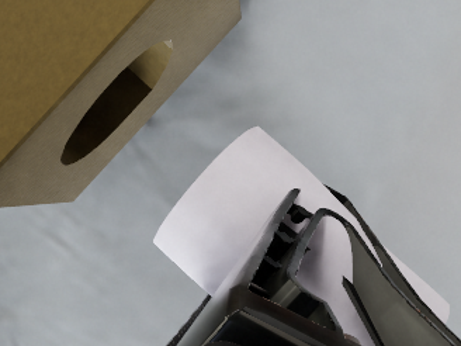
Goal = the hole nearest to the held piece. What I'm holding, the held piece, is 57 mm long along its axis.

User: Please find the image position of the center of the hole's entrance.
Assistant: (117, 104)
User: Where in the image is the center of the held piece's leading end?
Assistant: (207, 185)
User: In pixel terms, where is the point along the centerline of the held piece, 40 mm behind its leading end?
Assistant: (339, 307)
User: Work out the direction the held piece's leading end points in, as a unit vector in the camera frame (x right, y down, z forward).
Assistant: [-0.74, -0.67, 0.08]
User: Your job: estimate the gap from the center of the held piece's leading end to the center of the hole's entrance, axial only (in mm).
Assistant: 28 mm
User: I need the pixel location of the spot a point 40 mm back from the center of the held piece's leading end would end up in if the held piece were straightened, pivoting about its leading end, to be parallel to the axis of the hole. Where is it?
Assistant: (337, 306)
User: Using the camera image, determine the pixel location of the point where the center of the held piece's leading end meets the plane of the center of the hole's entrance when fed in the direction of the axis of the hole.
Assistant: (115, 101)
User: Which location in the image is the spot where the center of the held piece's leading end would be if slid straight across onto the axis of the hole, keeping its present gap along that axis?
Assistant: (207, 186)
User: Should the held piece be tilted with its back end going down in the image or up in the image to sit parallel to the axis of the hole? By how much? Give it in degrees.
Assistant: 0 deg
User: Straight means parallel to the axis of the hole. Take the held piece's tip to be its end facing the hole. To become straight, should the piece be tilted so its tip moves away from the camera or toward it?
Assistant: It should be tilted so its tip moves toward the camera.
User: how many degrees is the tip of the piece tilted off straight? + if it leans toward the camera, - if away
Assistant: -5°
